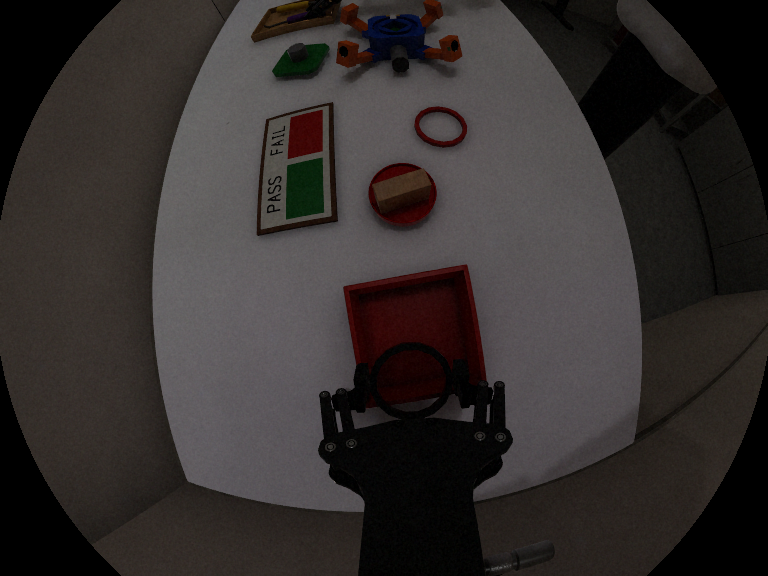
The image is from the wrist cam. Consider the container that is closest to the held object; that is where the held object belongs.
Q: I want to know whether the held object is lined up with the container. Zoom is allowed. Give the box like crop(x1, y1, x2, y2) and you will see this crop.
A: crop(210, 186, 600, 576)
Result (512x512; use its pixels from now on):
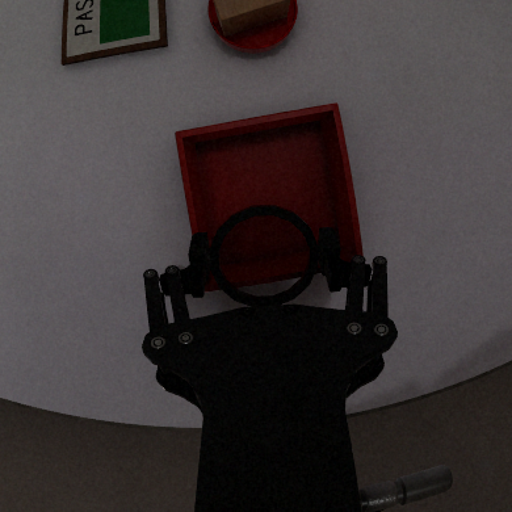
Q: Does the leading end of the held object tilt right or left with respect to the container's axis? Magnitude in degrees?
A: Can't tell exactly from this view: probably between 19° left and 9° right. A closer look or another angle would help.
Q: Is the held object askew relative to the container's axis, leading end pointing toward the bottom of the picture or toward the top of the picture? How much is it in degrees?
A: Can't tell exactly from this view: probably between 14° up and 14° down. A closer look or another angle would help.
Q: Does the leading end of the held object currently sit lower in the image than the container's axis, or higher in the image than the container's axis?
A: Lower
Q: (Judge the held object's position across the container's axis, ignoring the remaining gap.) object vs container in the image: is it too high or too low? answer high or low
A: low
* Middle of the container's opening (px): (271, 200)
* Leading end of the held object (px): (264, 256)
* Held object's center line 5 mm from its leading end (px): (264, 259)
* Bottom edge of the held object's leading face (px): (262, 304)
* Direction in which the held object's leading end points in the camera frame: [0.07, 0.02, 1.00]
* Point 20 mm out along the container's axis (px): (273, 204)
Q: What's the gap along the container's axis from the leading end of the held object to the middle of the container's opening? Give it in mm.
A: Can't tell exactly when looking along the axis: roughly 0 to 8 mm. A look from the side would help.
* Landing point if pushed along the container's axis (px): (263, 253)
